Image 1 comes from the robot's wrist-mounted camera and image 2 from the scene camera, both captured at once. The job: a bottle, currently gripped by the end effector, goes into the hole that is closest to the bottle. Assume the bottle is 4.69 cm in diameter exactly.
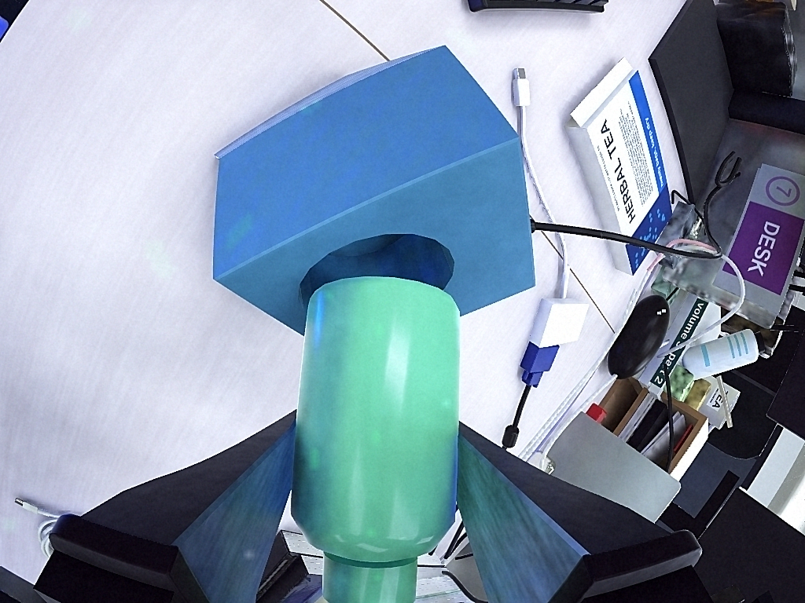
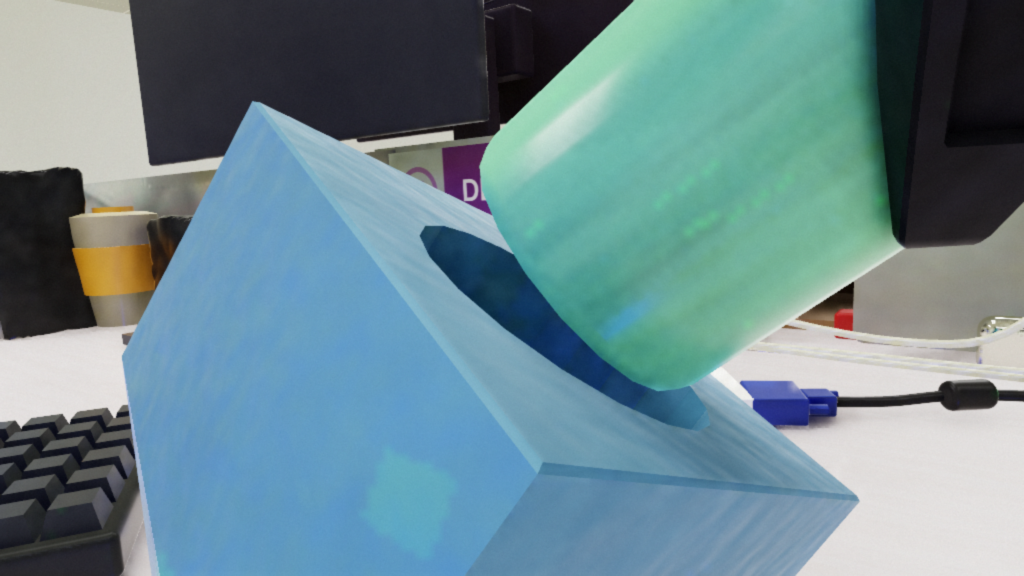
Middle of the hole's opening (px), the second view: (566, 317)
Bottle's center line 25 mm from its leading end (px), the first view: (379, 383)
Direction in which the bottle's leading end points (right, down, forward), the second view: [-0.71, 0.59, 0.38]
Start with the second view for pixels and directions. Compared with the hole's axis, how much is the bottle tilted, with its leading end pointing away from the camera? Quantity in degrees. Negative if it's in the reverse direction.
10
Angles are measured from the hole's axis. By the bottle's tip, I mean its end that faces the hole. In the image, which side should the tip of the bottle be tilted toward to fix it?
Right
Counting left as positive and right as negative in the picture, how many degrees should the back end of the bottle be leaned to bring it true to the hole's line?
17°
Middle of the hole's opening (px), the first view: (378, 286)
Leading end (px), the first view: (384, 304)
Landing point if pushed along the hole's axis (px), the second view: (553, 310)
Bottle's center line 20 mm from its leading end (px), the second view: (690, 180)
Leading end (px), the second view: (584, 265)
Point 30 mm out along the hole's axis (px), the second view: (678, 154)
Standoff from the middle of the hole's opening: 8.7 mm
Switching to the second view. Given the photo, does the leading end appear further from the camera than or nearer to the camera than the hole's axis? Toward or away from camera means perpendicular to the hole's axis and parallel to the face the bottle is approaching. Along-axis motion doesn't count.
Nearer
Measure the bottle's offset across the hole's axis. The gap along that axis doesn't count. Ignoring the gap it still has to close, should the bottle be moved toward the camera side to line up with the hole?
No
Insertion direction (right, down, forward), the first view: [-0.25, -0.84, 0.48]
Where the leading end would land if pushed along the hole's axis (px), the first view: (378, 282)
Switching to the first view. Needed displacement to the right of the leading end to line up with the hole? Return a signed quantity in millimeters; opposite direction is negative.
-0.4
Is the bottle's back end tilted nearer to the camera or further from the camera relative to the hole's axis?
Further
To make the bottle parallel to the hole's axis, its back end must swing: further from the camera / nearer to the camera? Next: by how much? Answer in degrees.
8° nearer
